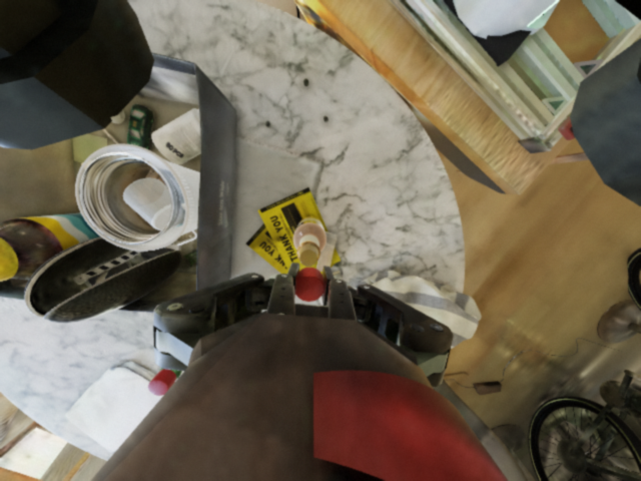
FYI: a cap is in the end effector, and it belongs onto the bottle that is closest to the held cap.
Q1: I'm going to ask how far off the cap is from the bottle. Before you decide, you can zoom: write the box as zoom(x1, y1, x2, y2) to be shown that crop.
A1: zoom(260, 220, 370, 330)
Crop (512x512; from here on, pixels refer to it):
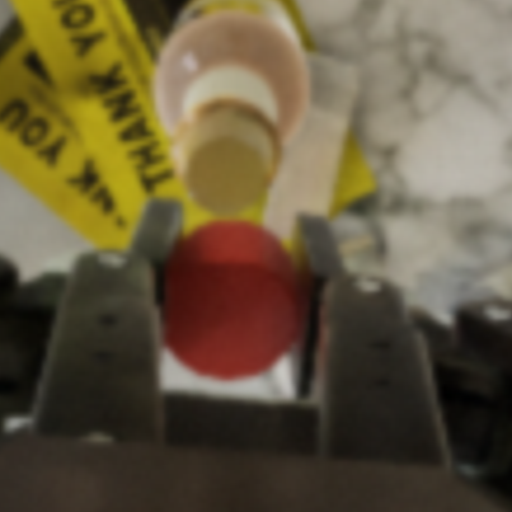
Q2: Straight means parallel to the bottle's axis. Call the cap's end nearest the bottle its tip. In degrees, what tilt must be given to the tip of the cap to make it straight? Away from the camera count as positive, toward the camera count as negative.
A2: +8°
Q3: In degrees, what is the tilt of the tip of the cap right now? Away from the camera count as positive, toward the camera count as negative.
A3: -8°
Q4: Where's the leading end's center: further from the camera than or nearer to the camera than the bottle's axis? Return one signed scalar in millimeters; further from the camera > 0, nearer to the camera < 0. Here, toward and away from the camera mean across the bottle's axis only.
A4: +7.1
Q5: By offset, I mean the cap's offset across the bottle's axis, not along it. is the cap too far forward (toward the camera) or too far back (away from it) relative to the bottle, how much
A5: too far back, 7.1 mm
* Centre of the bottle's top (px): (225, 177)
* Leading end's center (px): (230, 275)
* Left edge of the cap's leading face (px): (165, 273)
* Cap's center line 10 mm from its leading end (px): (229, 307)
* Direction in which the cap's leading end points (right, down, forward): [-0.03, -0.35, 0.93]
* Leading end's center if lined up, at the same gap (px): (221, 239)
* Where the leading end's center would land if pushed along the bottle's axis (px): (232, 208)
